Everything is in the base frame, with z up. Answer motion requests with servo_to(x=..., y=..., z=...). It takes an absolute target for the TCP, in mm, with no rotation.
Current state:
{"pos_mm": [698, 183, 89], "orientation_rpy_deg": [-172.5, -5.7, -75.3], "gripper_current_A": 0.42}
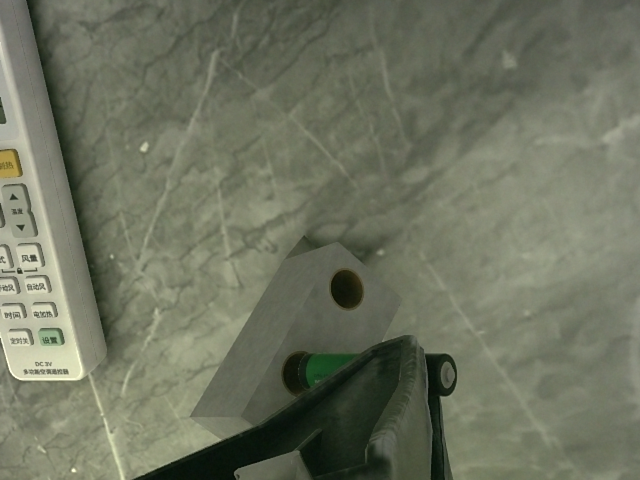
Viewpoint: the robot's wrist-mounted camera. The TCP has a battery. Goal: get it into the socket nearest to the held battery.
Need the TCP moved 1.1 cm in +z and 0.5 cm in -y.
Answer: servo_to(x=698, y=178, z=100)
